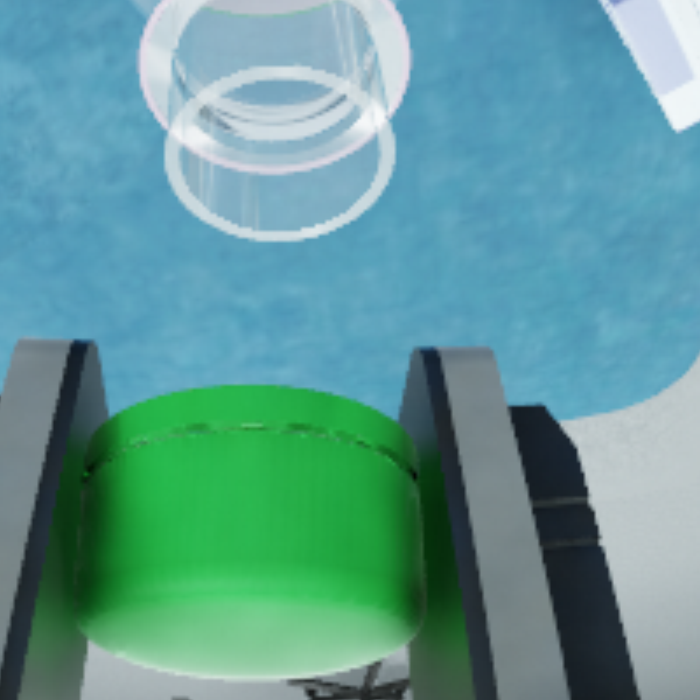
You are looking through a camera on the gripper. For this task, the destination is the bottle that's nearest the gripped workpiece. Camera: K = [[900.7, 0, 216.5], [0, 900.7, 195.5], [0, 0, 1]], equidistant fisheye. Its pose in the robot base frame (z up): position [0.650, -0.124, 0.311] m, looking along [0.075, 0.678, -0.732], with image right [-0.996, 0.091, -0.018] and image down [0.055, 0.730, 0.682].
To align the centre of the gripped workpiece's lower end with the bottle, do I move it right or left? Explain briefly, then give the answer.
Leading end at (251,469), bottle at (280,160)
Gap along the axis ≈ 31.3 mm
Pushed straight on, it lands at (249,229)
Its miss has a component of 32.8 px left
Scale that way ≈ 9.01 px/mm
Offset = 32.8 / 9.01 = 3.6 mm
So: right
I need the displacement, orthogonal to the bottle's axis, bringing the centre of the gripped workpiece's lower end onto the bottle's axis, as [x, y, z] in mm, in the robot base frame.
[-4.0, -10.2, 0.0]
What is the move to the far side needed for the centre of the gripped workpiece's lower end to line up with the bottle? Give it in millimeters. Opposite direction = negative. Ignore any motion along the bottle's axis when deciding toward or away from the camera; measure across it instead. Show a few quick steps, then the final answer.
Leading end at (251,469), bottle at (280,160)
Gap along the axis ≈ 31.3 mm
Pushed straight on, it lands at (249,229)
Its miss has a component of 67.9 px to the far side
Scale that way ≈ 6.59 px/mm
Offset = 67.9 / 6.59 = 10.3 mm
So: -10.3
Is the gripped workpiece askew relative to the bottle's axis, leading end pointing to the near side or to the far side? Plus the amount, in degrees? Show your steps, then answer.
Leading end at (251,469)
10 mm back along its center line: (249,569)
If it were straight, that would be at (251,567)
The difference has a component of 2.5 px to the far side
At about 4.46 px/mm, that's 2.5 / 4.46 = 0.6 mm
Its tail end leans asin(0.6 / 10) = 3° that way, so its leading end points to the near side
So: near side, 3°
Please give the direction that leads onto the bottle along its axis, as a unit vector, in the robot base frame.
[0.00, 0.00, -1.00]
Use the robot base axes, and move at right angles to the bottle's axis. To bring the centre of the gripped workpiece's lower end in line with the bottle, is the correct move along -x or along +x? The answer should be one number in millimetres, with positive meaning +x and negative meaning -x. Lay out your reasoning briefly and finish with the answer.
Move right ≈ 3.6 mm, along [-1.00, 0.03, 0.00]
Move to the far side ≈ -10.3 mm, along [0.03, 1.00, 0.00]
x: 3.6 × -1.0 + -10.3 × 0.03 = -3.9 mm
So: -3.9
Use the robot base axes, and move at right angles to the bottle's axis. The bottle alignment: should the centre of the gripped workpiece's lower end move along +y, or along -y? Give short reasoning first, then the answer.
Move right ≈ 3.6 mm, along [-1.00, 0.03, 0.00]
Move to the far side ≈ -10.3 mm, along [0.03, 1.00, 0.00]
y: 3.6 × 0.03 + -10.3 × 1.0 = -10.2 mm
So: -y
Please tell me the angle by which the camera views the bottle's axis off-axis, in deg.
41°
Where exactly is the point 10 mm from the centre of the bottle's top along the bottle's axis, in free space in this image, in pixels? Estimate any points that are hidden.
(283,226)
